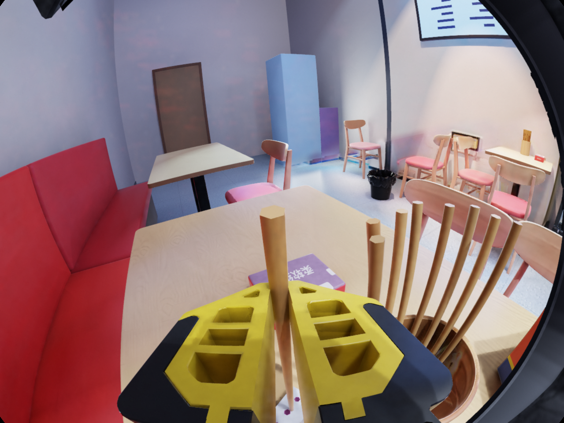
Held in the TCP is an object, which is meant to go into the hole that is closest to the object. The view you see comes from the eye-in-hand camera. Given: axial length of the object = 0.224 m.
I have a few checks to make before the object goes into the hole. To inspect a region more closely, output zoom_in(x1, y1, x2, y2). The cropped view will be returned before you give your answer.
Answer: zoom_in(240, 323, 340, 423)
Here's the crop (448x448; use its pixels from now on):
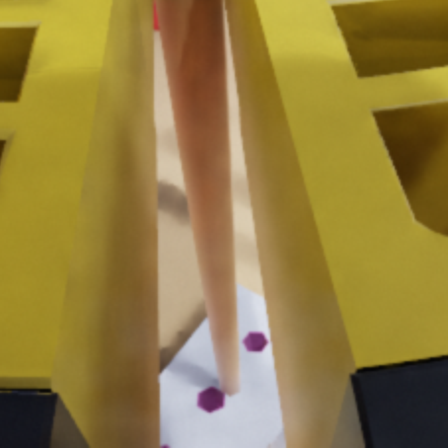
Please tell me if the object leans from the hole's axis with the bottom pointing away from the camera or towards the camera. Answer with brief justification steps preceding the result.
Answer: If it were straight, the object would be seen about 18° from end-on
It's seen about 13° from end-on
Its rear end leans 18 - 13 = 5° towards the camera, so its bottom points away from the camera
Answer: Away
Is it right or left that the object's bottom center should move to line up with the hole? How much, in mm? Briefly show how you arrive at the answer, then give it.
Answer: Bottom at [230, 387], hole at [211, 399]
Gap along the axis ≈ 7.5 mm
Pushed straight in, it lands at [232, 396]
Its miss has a component of 21.7 px right
Scale that way ≈ 4.47 px/mm
Offset = 21.7 / 4.47 = 4.9 mm
Answer: 4.9 mm left
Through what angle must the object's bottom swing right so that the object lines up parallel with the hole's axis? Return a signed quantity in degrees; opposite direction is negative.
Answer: +1
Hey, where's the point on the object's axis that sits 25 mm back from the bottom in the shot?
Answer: [228, 362]
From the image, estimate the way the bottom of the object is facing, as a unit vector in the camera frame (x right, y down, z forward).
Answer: [0.05, 0.86, 0.50]
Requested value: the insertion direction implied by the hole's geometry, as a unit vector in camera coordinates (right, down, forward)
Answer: [0.08, 0.90, 0.43]
